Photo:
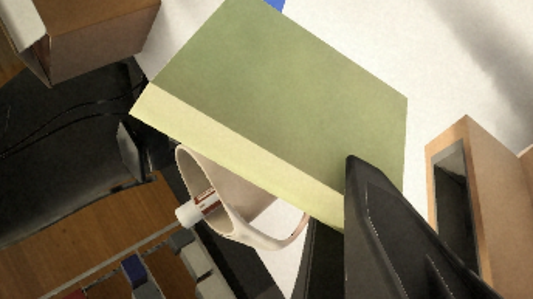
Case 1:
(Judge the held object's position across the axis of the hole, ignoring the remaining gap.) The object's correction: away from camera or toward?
Toward the camera.

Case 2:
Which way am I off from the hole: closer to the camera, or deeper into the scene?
Deeper into the scene.

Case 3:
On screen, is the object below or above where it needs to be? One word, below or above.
above

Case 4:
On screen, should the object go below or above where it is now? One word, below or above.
below

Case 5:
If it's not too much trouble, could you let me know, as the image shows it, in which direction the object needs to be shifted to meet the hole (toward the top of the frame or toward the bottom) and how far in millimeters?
Toward the bottom of the frame, 4.3 mm

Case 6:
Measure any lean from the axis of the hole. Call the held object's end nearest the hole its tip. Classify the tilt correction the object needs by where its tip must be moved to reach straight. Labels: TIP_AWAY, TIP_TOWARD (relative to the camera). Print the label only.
TIP_AWAY

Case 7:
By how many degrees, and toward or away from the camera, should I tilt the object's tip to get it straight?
5 degrees, away from the camera.

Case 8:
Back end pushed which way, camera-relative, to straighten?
Toward the camera.
